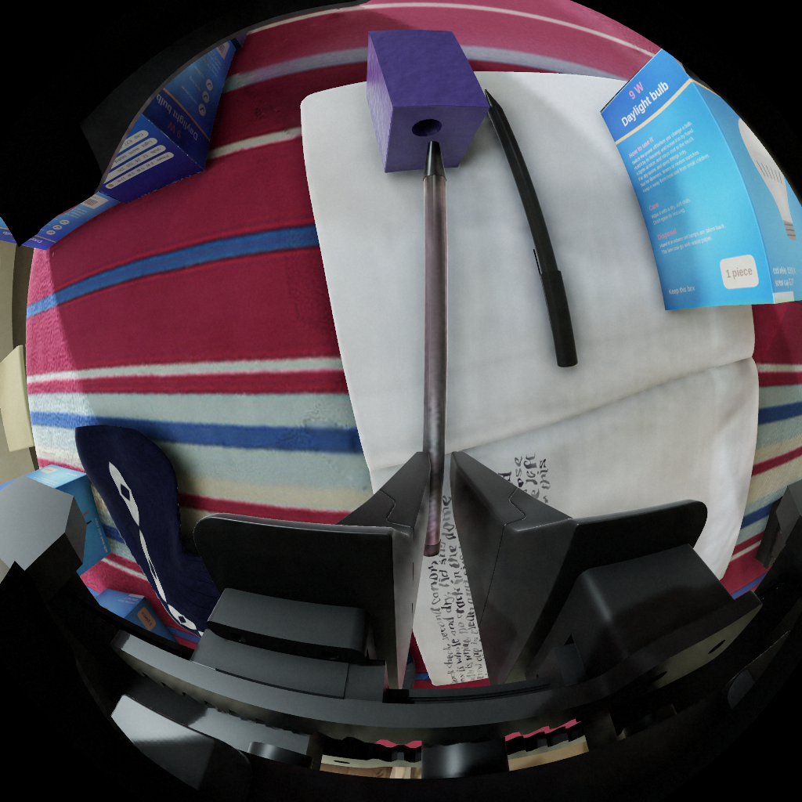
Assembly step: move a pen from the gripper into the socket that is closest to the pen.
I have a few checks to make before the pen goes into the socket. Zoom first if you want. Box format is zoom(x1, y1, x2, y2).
zoom(380, 100, 510, 230)
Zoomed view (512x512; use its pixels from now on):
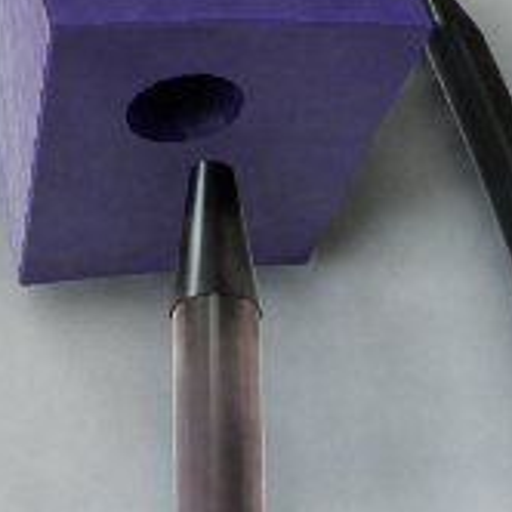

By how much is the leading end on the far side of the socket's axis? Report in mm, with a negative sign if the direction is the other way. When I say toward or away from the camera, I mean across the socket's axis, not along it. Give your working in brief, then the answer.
Leading end at (211, 164), socket at (185, 109)
Gap along the axis ≈ 3.0 mm
Pushed straight in, it lands at (203, 140)
Its miss has a component of 34.6 px to the far side
Scale that way ≈ 6.12 px/mm
Offset = 34.6 / 6.12 = 5.7 mm
Final answer: 5.7

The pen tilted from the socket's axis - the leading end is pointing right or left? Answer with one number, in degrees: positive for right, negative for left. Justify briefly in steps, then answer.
Leading end at (211, 164)
30 mm back along its center line: (219, 444)
If it were straight, that would be at (290, 440)
The difference has a component of 69.8 px left
At about 11.95 px/mm, that's 69.8 / 11.95 = 5.8 mm
Its rear end leans asin(5.8 / 30) = 11° that way, so its leading end points right
Final answer: 11

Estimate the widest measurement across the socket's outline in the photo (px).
122

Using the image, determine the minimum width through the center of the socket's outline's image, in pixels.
66

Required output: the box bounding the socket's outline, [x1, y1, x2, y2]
[124, 74, 244, 142]

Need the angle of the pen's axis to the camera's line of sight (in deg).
54

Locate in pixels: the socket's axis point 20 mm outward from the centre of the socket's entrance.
(238, 285)

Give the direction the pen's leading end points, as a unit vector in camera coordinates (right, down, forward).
[0.01, -0.99, -0.16]
